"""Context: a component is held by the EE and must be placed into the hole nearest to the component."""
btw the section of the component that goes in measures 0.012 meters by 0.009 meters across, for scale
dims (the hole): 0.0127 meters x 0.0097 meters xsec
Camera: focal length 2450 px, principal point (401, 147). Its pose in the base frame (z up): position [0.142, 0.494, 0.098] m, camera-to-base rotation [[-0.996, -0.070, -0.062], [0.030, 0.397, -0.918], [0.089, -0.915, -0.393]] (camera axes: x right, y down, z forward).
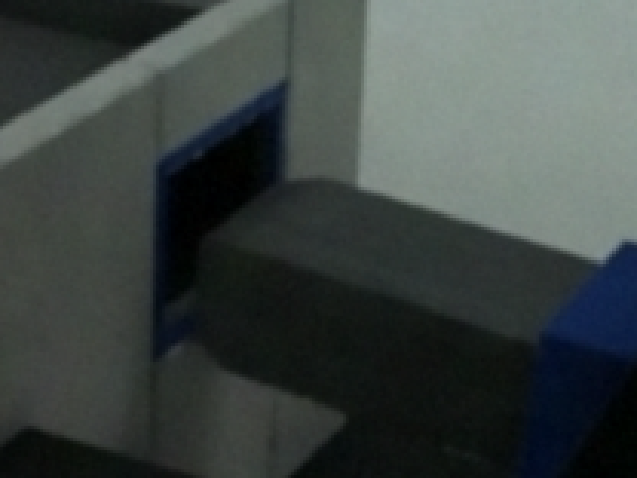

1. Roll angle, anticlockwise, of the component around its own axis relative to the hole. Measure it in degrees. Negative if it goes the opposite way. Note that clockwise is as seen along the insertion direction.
+1.1
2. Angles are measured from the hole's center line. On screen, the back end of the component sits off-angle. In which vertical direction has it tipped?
Down
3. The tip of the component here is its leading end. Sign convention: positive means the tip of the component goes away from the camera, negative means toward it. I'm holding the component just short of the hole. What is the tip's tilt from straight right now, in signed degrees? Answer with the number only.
-2.1
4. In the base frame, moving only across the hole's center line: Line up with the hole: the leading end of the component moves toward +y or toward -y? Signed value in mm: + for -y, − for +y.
+3
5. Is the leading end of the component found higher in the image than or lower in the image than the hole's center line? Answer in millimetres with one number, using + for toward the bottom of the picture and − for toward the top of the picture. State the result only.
+2
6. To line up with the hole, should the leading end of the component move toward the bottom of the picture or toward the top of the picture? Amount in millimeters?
2 mm up
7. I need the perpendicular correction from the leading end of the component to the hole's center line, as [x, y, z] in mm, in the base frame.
[-1.3, -2.6, 1.1]
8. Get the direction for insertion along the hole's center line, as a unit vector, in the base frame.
[0.89, -0.45, -0.04]
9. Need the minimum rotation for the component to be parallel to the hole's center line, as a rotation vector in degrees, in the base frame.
[2, 4, 0]
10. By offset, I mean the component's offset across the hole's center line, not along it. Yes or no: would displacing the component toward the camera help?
No
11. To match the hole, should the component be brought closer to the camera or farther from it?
Farther
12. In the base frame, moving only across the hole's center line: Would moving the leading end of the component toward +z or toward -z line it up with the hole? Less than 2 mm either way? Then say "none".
none
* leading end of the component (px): (232, 258)
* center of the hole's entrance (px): (222, 218)
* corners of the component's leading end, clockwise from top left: (194, 234), (278, 171), (267, 280), (184, 348)
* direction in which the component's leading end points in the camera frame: [-0.90, -0.27, 0.34]
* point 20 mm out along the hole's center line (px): (508, 290)
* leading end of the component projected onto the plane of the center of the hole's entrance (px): (199, 250)
